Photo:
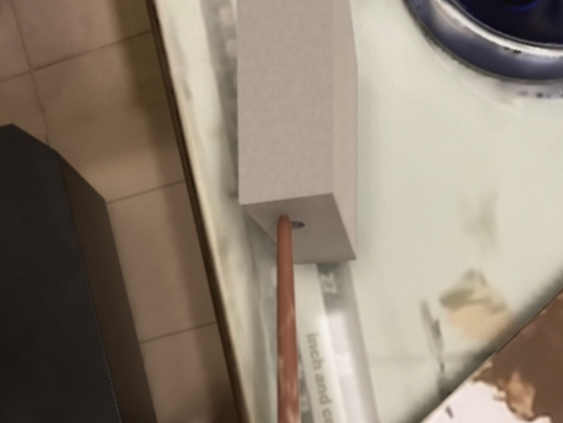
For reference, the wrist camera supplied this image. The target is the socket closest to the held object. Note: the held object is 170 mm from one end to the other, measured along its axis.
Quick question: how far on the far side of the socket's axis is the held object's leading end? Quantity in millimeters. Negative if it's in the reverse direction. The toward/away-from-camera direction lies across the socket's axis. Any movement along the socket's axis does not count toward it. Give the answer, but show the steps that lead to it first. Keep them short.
Leading end at [284, 215], socket at [291, 225]
Gap along the axis ≈ 0.2 mm
Pushed straight in, it lands at [284, 214]
Its miss has a component of 11.2 px nearer to the camera
Scale that way ≈ 1.51 px/mm
Offset = 11.2 / 1.51 = 7.4 mm
Answer: -7.4

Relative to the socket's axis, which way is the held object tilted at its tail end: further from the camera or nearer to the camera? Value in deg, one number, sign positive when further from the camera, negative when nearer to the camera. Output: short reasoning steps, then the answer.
If it were straight, the held object would be seen about 72° from end-on
It's seen about 80° from end-on
Its tail end leans 80 - 72 = 8° further from the camera, so its leading end points nearer to the camera
Answer: +8

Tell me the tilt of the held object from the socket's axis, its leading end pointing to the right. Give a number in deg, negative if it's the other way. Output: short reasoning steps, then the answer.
Leading end at [284, 215]
30 mm back along its center line: [287, 359]
If it were straight, that would be at [284, 360]
The difference has a component of 2.4 px to the right
At about 4.65 px/mm, that's 2.4 / 4.65 = 0.5 mm
Its tail end leans asin(0.5 / 30) = 1° that way, so its leading end points to the left
Answer: -1

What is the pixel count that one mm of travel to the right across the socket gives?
4.5

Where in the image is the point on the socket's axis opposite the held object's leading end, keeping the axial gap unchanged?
[291, 226]
